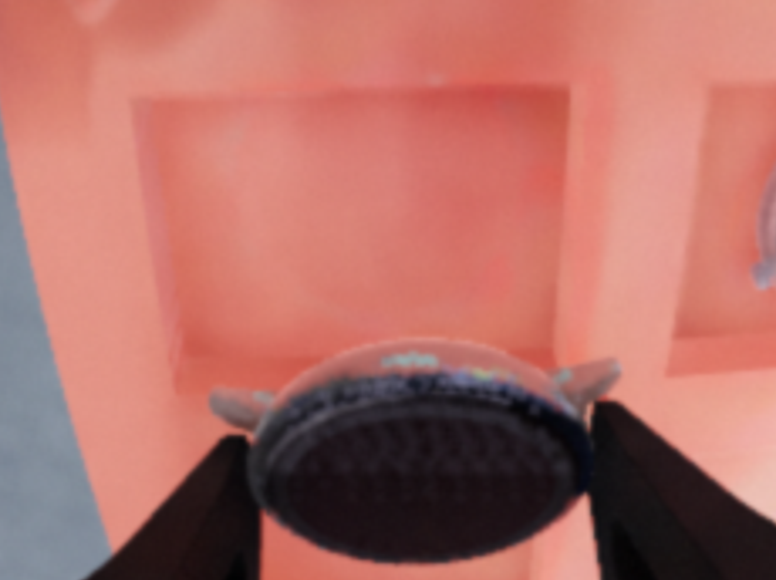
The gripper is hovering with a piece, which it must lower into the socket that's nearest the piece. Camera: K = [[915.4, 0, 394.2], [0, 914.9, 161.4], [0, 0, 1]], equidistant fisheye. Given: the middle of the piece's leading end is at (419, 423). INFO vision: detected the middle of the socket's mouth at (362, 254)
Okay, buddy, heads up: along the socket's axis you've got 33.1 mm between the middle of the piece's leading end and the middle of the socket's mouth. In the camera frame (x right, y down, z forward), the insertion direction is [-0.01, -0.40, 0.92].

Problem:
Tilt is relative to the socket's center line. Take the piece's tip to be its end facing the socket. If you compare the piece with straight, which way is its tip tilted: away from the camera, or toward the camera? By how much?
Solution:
Toward the camera, 14 degrees

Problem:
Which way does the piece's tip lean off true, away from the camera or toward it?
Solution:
Toward

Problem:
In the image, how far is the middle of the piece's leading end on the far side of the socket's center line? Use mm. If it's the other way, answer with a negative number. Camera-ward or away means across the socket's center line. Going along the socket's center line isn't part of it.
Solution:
+6.6

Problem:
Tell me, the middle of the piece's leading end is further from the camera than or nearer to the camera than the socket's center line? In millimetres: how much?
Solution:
6.6 mm further
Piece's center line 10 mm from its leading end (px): (421, 487)
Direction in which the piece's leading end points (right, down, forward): [-0.01, -0.60, 0.80]
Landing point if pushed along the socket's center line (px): (413, 290)
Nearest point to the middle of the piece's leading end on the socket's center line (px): (355, 383)
